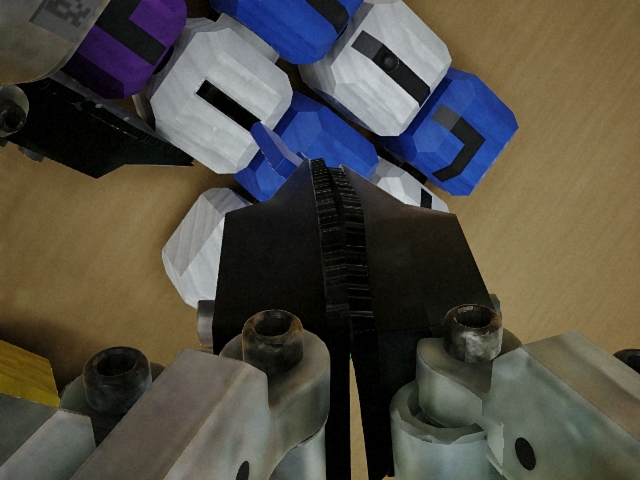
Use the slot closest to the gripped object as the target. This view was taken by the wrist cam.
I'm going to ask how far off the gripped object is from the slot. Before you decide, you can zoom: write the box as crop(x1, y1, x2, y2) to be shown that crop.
crop(180, 10, 370, 200)
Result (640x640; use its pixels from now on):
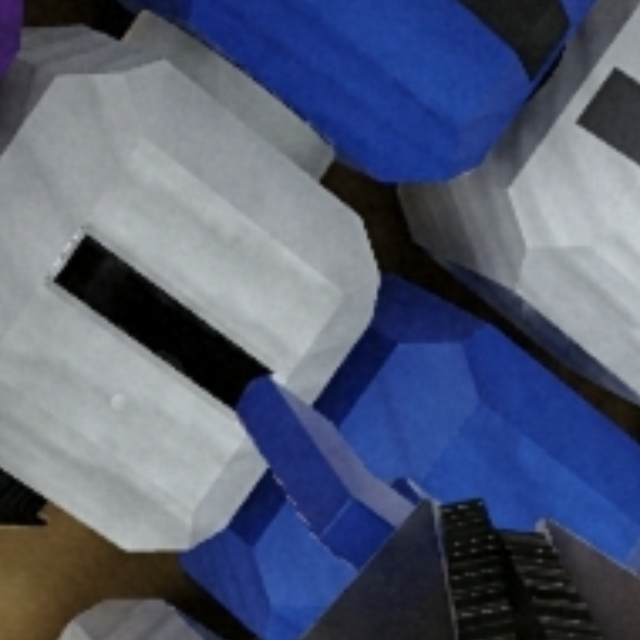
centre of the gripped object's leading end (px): x=339, y=452
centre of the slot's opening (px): x=168, y=329
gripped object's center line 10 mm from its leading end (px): x=384, y=513
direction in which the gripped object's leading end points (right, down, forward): [-0.29, -0.45, 0.84]
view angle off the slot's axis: 23 deg
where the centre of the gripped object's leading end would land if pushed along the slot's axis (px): x=183, y=344
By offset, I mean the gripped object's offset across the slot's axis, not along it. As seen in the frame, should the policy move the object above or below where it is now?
Above
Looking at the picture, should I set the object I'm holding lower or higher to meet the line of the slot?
higher
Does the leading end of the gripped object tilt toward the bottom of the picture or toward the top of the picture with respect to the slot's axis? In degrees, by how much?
4 deg up
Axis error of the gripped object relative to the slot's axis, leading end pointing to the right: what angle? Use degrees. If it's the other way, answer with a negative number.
8
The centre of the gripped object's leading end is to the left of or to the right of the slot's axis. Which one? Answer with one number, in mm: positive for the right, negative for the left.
1.0
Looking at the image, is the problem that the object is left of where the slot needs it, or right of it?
It's right of it.
